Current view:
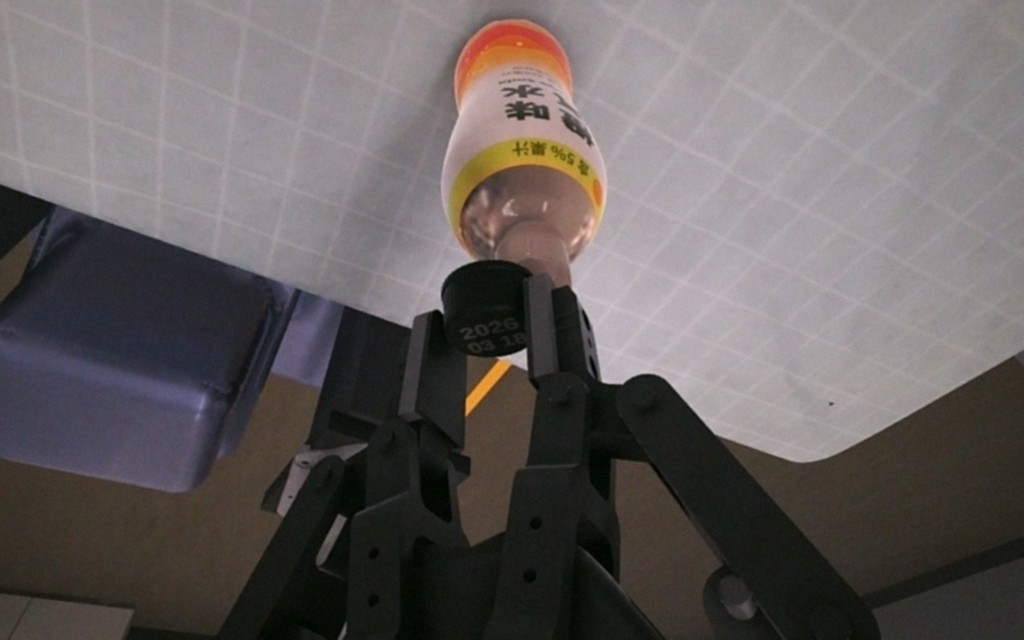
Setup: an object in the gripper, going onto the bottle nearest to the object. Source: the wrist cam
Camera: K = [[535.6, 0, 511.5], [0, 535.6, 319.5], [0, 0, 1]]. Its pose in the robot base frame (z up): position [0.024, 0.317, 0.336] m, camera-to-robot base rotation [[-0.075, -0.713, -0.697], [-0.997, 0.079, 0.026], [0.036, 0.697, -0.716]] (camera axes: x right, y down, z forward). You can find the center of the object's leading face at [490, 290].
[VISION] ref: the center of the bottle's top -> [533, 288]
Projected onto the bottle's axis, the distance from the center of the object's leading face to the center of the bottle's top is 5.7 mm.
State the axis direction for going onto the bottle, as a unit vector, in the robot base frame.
[0.00, 0.00, -1.00]
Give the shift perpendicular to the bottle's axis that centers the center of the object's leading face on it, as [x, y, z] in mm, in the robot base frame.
[-5.3, -13.9, 0.0]
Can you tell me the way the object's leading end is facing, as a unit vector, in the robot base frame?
[0.20, 0.03, -0.98]
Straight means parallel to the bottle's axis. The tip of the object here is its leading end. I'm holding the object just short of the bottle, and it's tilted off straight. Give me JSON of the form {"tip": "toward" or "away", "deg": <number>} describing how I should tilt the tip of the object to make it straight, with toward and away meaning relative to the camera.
{"tip": "away", "deg": 12}
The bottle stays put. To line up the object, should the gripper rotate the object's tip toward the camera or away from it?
Rotate the tip 12° away from the camera.
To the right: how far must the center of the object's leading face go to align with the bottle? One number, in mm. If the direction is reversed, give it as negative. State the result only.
14.0
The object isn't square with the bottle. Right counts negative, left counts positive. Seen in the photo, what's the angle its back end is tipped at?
-2°
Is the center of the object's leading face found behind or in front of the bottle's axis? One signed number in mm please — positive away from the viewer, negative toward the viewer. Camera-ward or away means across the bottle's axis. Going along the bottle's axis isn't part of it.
-4.8
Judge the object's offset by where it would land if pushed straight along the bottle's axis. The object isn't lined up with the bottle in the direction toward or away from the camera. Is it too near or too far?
Too near
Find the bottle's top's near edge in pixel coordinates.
[533, 257]
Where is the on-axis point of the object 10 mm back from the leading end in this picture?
[491, 317]
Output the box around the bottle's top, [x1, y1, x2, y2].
[496, 257, 571, 315]
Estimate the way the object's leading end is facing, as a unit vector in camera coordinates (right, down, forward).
[-0.08, -0.82, 0.56]
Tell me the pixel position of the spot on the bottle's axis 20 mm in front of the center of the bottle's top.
[538, 331]
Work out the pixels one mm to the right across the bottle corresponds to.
3.1
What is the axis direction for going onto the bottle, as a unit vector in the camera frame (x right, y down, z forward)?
[-0.04, -0.70, 0.72]
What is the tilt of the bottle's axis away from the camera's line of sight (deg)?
41
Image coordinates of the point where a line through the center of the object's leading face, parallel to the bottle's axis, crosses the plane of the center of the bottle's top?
[490, 279]
